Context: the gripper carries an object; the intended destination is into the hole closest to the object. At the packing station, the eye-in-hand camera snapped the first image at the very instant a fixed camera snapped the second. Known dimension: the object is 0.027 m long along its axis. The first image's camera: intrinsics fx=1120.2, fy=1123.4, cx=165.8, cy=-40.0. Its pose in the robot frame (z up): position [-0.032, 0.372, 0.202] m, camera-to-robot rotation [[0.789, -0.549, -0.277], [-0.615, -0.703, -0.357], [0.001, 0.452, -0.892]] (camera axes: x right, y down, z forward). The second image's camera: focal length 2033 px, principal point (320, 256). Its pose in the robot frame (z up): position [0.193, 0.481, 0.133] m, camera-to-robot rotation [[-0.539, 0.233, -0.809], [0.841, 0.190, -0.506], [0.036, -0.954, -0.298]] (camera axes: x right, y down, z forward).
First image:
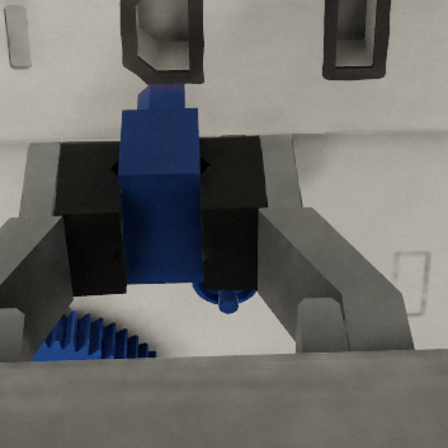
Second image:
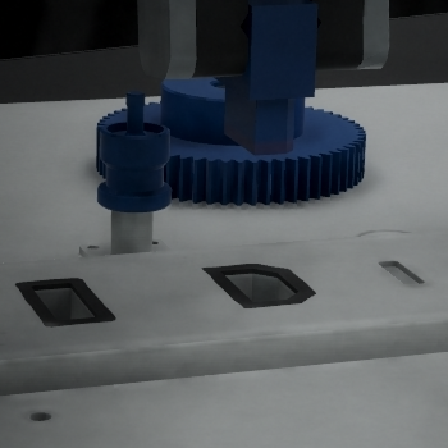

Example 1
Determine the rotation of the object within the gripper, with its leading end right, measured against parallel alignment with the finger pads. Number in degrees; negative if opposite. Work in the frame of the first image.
0
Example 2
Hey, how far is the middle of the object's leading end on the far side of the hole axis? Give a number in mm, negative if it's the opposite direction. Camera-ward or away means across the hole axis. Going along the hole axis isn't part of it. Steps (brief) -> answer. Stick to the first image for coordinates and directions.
The first image: leading end at (162, 125), hole at (162, 31)
The second image: leading end at (260, 143), hole at (262, 284)
Let g be the gap along the axis, d the offset away from the first image's camera, and s the offset to the right in the first image
s ≈ 0.1 mm
In the first image it looks 15.9 mm out along the axis: 0.51 g + 0.86 d = 15.9
In the second image it looks 25.2 mm out along the axis: 0.95 g + 0.3 d - 0.1 s = 25.2
Solving: g = 25.5 mm, d = 3.4 mm
=> 3.4
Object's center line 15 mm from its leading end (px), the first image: (162, 180)
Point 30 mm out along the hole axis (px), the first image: (162, 123)
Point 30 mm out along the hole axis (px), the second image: (267, 123)
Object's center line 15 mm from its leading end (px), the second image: (262, 60)
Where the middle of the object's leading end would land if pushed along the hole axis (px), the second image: (256, 278)
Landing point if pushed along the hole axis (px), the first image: (162, 47)
